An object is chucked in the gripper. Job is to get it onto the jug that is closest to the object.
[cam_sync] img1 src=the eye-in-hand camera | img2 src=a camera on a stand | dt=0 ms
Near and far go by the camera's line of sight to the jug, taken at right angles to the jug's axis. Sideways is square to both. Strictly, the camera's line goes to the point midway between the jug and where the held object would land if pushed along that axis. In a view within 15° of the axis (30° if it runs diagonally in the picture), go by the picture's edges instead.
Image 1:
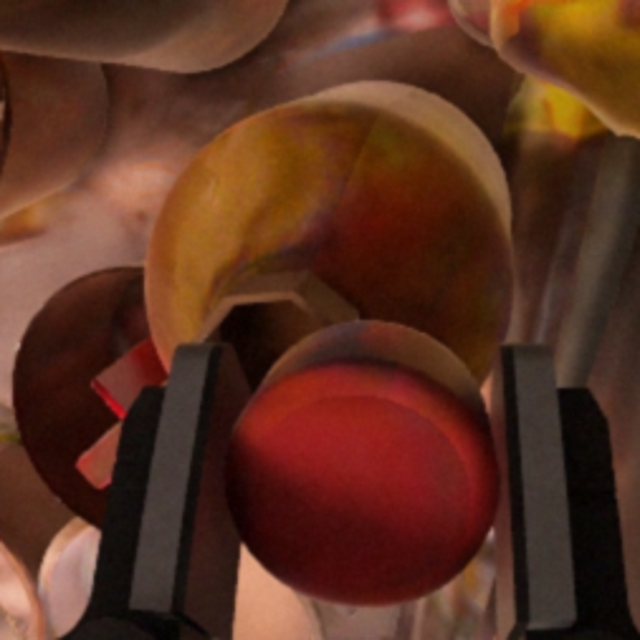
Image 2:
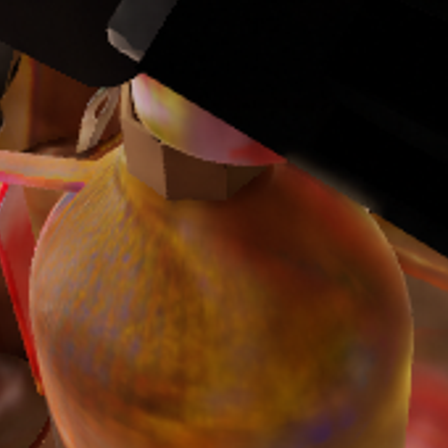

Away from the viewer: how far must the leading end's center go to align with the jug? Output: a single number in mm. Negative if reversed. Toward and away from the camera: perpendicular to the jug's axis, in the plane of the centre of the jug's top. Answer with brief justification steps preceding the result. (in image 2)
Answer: Image 2: leading end at [238, 97], jug at [190, 95]
Image 1: leading end at [370, 434], jug at [269, 375]
Let g be the gap along the axis, d the offset away from image 2's camera, and s the offset to the right in image 2
s ≈ 8.7 mm
In image 2 it looks -0.7 mm out along the axis: 0.77 g + 0.64 d - 0.03 s = -0.7
In image 1 it looks 17.5 mm across the axis (right is positive): -0.99 d + 0.17 s = 17.5
Solving: g = 12.9 mm, d = -16.2 mm
So: 16.2

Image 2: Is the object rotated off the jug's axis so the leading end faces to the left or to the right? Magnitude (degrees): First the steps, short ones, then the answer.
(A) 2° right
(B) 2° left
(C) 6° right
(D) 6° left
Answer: Leading end at [238, 97]
10 mm back along its center line: [240, 50]
If it were straight, that would be at [238, 51]
The difference has a component of 2.3 px to the right
At about 6.51 px/mm, that's 2.3 / 6.51 = 0.4 mm
Its tail end leans asin(0.4 / 10) = 2° that way, so its leading end points to the left
So: B
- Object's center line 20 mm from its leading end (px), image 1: [360, 493]
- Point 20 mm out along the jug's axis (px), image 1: [241, 422]
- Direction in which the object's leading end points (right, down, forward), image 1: [-0.02, -0.30, 0.95]
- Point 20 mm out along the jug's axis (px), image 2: [184, 15]
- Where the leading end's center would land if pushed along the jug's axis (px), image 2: [239, 150]
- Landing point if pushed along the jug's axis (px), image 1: [376, 403]

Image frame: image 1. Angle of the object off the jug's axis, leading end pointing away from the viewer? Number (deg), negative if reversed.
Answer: 2

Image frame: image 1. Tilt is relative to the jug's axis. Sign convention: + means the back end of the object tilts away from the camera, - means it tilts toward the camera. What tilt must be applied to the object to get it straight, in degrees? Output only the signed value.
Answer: +2
